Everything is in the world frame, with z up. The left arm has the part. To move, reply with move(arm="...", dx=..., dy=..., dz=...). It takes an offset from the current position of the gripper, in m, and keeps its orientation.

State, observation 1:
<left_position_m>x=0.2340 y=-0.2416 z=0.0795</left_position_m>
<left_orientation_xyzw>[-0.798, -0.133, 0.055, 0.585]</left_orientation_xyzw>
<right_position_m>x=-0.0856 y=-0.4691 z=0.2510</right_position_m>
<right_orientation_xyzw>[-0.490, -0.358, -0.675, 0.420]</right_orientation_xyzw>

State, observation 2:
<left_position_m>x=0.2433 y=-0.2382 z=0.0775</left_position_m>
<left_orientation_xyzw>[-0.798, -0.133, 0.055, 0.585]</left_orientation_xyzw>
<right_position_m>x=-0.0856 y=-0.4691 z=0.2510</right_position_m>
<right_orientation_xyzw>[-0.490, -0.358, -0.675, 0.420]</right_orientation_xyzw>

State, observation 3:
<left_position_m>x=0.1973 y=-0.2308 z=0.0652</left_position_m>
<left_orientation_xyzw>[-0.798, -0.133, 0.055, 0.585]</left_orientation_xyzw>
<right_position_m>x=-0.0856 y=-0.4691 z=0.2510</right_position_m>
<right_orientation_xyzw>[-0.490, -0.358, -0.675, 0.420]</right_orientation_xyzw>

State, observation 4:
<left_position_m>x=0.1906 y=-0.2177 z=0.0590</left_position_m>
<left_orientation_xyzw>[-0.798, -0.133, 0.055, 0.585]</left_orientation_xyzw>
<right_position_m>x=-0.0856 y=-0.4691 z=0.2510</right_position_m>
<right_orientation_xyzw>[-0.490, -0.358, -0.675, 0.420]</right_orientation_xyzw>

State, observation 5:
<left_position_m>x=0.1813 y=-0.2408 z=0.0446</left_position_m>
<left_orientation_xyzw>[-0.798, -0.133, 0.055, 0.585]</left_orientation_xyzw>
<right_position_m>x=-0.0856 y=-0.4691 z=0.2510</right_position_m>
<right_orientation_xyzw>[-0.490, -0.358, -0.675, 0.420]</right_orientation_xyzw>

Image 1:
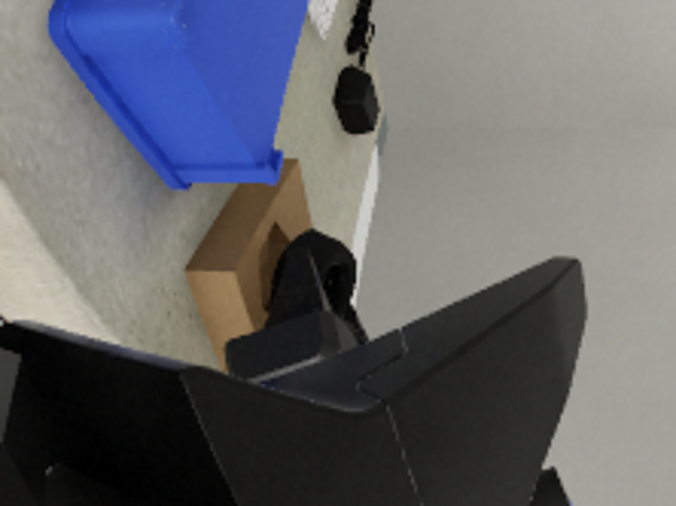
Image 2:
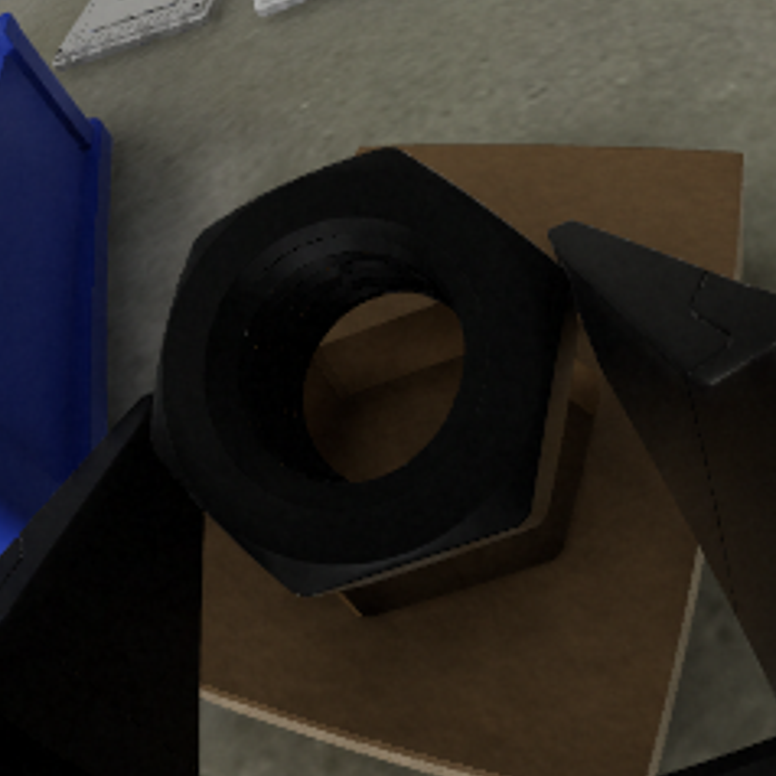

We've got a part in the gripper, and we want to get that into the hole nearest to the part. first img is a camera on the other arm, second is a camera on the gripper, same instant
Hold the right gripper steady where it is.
move(arm="right", dx=0.0000, dy=0.0000, dz=0.0000)
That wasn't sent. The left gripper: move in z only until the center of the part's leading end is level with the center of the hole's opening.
move(arm="left", dx=0.0000, dy=0.0000, dz=-0.0135)
